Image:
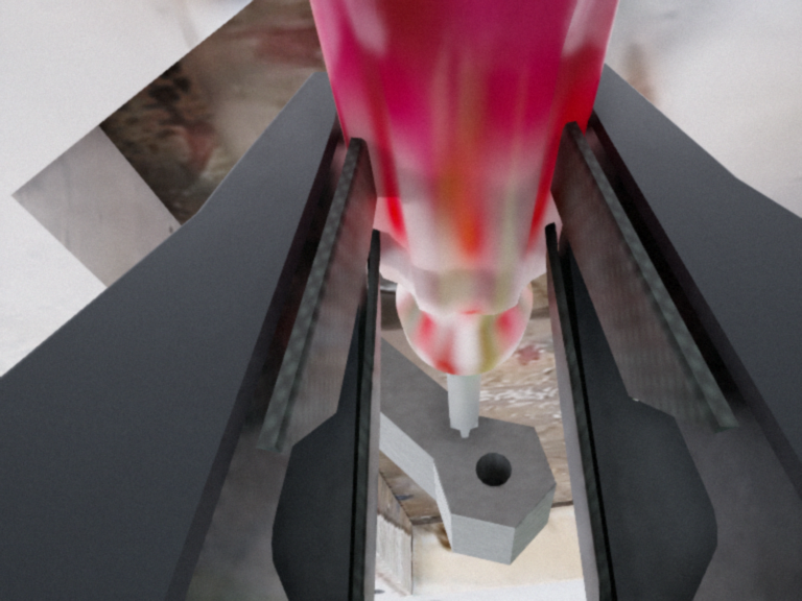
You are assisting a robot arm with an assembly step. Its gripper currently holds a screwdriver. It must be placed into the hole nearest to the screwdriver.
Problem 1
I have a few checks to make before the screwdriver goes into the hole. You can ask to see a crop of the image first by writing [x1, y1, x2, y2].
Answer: [390, 320, 560, 490]
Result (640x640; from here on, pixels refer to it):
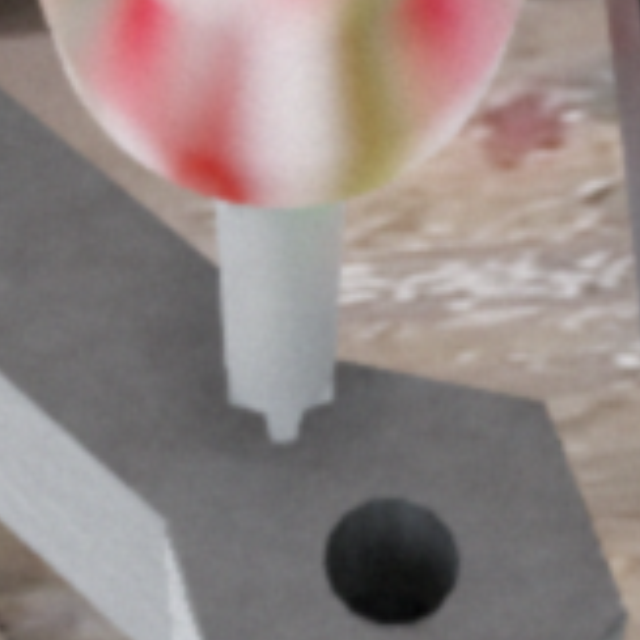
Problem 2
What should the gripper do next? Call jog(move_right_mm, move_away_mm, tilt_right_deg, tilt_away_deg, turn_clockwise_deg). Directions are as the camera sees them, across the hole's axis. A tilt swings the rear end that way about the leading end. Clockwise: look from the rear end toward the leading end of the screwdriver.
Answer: jog(6.5, -8.6, -1, 11, 0)
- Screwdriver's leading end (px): (280, 404)
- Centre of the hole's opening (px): (391, 561)
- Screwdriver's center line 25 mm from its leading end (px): (280, 298)
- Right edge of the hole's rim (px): (459, 563)
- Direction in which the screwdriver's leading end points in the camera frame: [0.06, 0.34, 0.94]
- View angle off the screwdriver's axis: 12°
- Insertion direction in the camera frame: [0.06, 0.51, 0.86]
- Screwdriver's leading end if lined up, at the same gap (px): (392, 551)
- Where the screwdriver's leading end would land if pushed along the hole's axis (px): (280, 415)
